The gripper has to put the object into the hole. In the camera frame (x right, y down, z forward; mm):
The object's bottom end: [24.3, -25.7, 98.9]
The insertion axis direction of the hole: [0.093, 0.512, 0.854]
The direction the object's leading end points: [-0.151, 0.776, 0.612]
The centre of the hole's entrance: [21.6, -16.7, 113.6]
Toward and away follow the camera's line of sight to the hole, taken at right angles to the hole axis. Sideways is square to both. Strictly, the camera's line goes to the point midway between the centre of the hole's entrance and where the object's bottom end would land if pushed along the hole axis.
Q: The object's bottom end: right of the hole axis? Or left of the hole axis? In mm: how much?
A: Right, 4.1 mm

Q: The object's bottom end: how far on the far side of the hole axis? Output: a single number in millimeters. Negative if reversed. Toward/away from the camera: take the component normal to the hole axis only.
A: 1.0

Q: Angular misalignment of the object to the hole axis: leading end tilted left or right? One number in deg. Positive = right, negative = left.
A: -9

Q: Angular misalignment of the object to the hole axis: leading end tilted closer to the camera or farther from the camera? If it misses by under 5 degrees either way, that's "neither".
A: Closer
